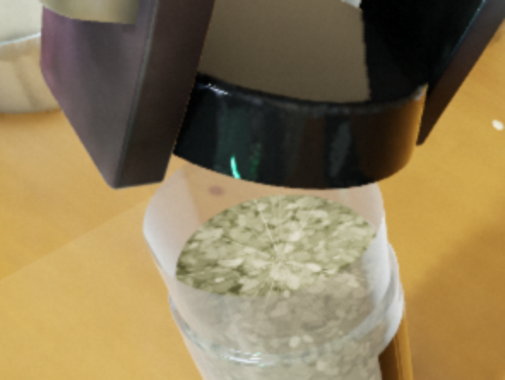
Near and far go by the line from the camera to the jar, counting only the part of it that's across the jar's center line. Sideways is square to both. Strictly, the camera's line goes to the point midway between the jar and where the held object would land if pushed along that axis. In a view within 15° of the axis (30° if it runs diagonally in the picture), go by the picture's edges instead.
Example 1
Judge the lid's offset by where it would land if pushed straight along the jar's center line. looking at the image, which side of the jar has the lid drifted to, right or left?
right
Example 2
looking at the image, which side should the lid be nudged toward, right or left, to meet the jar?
left
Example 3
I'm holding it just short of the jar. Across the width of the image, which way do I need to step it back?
To the left.
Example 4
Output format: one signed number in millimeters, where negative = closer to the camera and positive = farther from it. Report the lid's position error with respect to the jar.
6.0
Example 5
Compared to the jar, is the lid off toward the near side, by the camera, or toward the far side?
Toward the far side, 6.0 mm.
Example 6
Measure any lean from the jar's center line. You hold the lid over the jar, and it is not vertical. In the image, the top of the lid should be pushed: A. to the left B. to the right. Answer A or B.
A
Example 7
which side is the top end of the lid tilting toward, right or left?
right
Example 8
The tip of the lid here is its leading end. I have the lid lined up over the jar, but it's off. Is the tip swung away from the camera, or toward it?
Toward the camera.
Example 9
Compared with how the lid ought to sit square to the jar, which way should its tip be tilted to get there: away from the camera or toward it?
Away from the camera
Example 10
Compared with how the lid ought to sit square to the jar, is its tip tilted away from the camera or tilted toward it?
Toward it
